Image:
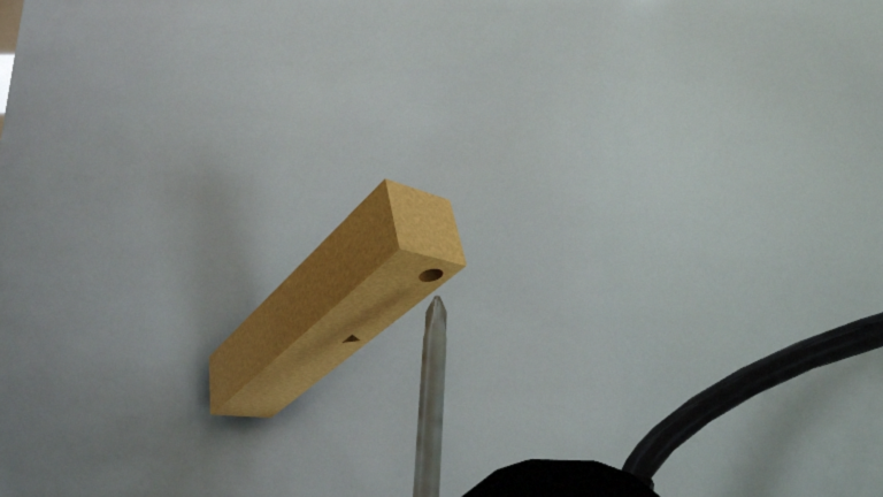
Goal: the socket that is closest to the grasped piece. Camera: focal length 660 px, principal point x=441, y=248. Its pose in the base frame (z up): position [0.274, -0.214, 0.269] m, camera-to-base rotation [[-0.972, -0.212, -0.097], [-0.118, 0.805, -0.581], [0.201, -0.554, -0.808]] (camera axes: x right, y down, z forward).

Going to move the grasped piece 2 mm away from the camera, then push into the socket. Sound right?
No. Tilt the grasped piece's rear end 15° right, pivoting on its leading end. Then make that move, and slide it straight in.
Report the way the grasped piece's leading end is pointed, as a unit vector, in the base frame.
[0.09, -0.99, 0.08]
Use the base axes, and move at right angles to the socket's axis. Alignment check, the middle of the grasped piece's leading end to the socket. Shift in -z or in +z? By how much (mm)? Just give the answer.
2 mm -z
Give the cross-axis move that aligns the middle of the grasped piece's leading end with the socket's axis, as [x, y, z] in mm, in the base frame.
[-0.1, 0.0, -1.9]
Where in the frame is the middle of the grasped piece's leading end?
x=437, y=296
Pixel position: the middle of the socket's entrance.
x=431, y=275
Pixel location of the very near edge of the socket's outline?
x=429, y=269
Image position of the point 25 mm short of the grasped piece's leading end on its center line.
x=432, y=380
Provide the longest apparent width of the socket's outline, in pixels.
25
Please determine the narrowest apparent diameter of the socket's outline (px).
12
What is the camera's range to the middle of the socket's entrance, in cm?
19.6 cm
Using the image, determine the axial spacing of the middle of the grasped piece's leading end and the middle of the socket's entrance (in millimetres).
8
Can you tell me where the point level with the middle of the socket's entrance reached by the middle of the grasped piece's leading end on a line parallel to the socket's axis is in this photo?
x=431, y=272
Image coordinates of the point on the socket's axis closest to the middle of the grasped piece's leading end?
x=436, y=299
